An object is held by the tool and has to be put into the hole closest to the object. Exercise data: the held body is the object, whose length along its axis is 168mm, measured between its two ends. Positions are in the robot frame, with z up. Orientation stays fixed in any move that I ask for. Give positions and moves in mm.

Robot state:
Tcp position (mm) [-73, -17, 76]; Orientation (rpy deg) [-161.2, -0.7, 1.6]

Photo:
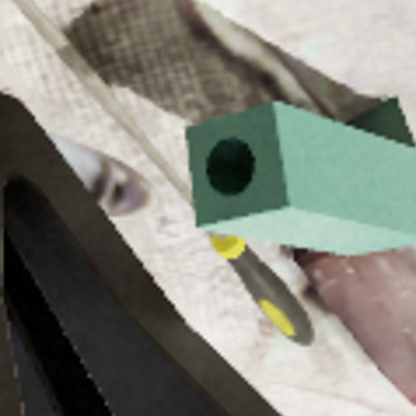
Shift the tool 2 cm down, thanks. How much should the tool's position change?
[0, 0, -20]
